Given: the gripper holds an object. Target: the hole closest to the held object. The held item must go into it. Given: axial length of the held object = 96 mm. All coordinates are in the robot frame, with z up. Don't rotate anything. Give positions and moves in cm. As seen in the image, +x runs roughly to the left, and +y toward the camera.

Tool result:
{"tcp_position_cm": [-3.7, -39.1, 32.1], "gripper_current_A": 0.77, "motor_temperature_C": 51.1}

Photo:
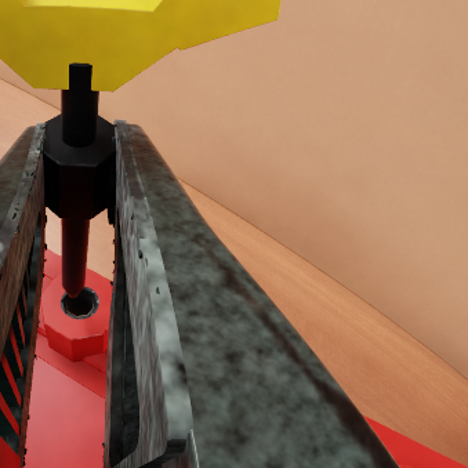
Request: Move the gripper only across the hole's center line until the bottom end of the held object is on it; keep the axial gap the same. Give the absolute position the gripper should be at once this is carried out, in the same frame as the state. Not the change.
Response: [-3.9, -39.3, 32.1]
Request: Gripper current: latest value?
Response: 0.77 A
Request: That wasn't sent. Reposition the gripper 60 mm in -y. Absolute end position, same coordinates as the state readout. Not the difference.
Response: [-3.7, -45.1, 32.1]
